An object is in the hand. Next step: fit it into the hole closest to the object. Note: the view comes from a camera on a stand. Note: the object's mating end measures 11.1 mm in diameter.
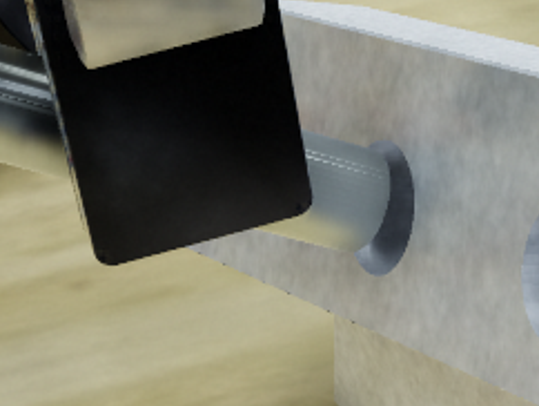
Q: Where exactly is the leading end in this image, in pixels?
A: [366, 202]

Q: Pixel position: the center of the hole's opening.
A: [380, 207]

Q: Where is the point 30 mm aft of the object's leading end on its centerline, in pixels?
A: [102, 131]

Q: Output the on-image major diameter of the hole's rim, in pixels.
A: 137 px

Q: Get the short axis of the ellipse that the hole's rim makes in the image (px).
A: 67 px

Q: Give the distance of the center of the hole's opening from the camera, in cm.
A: 27.7 cm

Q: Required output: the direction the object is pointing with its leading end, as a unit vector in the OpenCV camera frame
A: [0.86, 0.23, 0.46]

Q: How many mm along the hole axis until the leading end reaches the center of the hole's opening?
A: 2.1 mm

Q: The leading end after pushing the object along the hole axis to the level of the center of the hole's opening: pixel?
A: [383, 203]

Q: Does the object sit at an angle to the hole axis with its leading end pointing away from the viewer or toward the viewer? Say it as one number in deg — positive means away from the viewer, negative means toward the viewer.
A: -3

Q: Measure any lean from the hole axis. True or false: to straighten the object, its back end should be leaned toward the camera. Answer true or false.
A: true

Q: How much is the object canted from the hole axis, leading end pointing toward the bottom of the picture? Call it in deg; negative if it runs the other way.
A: 11

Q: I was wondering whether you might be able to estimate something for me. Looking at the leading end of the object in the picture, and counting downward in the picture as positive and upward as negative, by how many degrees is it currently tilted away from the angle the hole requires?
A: +11°

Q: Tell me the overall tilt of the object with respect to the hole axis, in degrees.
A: 11°
